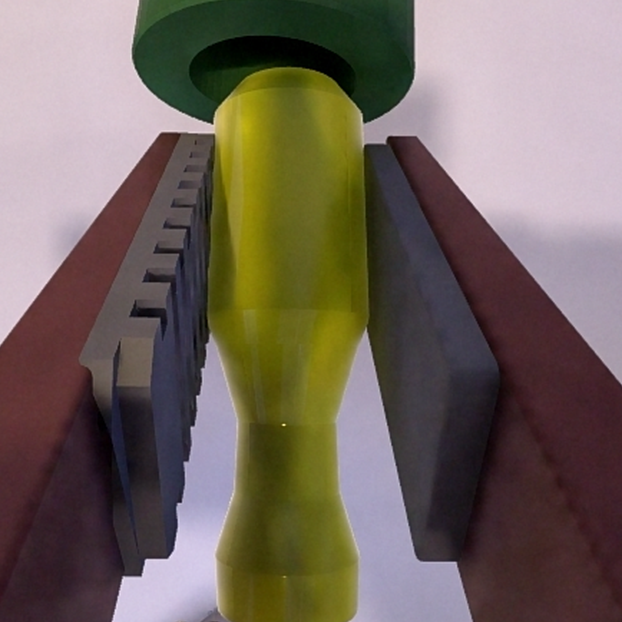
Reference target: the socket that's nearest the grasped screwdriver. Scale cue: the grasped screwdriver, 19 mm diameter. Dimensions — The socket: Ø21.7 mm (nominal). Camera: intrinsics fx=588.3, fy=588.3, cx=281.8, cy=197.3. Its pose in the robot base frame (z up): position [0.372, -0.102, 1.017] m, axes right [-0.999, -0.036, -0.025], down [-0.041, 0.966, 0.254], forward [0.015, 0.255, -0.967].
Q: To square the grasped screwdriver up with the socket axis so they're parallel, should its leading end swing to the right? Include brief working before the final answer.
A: Leading end at [288, 91]
50 mm back along its center line: [288, 522]
If it were straight, that would be at [260, 520]
The difference has a component of 28.5 px to the right
At about 9.55 px/mm, that's 28.5 / 9.55 = 3.0 mm
Its back end leans asin(3.0 / 50) = 3° that way, so its leading end points to the left
Final answer: Yes
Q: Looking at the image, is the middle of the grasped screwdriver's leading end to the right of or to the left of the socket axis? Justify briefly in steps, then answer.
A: Leading end at [288, 91], socket at [272, 81]
Gap along the axis ≈ 1.2 mm
Pushed straight in, it lands at [288, 83]
Its miss has a component of 15.8 px to the right
Scale that way ≈ 7.67 px/mm
Offset = 15.8 / 7.67 = 2.1 mm
Final answer: Right
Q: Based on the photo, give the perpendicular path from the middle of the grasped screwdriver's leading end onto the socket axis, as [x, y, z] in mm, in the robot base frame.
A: [2.0, -0.1, 0.2]
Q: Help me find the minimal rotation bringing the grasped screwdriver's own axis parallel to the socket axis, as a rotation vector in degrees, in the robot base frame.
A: [-1, 2, -3]
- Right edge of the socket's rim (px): [356, 87]
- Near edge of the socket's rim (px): [274, 35]
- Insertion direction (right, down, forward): [0.06, -0.95, 0.29]
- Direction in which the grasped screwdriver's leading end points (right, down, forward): [0.00, -0.95, 0.30]
